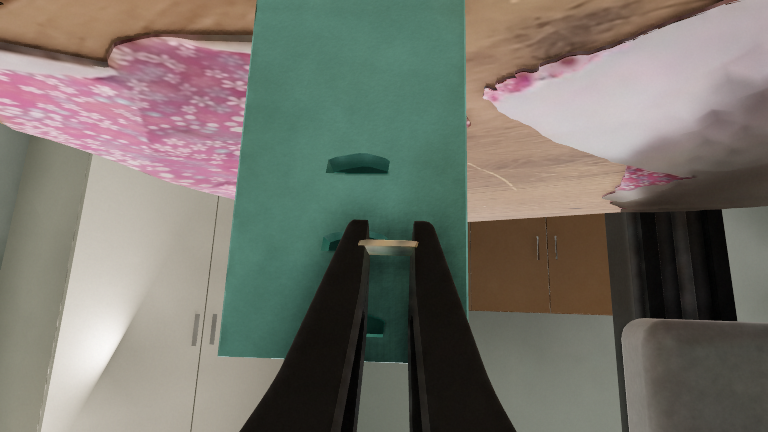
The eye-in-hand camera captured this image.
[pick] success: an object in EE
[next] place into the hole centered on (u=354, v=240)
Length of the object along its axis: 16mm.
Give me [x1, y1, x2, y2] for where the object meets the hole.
[270, 120, 480, 330]
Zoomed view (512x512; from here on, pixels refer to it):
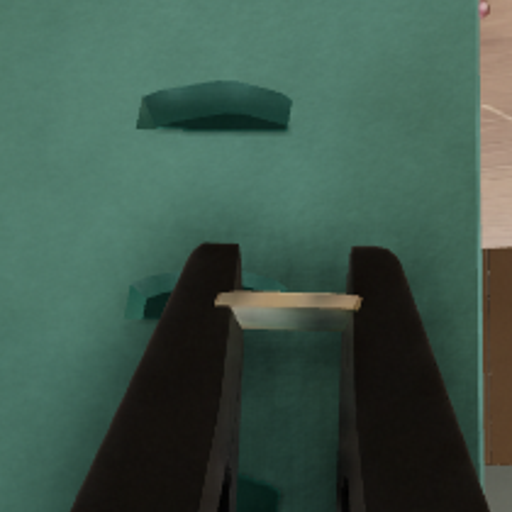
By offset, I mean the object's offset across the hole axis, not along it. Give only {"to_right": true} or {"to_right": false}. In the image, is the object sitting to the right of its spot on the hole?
{"to_right": true}
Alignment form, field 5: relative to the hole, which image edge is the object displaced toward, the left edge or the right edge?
Right edge
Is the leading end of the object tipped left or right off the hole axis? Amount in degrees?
0°
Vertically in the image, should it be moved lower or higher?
Higher
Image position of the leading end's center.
(289, 323)
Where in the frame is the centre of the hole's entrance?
(205, 293)
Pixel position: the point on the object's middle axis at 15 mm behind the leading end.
(287, 300)
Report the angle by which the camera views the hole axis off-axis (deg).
10°
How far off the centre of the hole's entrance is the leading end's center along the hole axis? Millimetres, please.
Unclear when looking along the axis: probably 2 to 13 mm. A look from the side would help.
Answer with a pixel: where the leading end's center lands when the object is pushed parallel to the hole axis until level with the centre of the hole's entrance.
(290, 337)
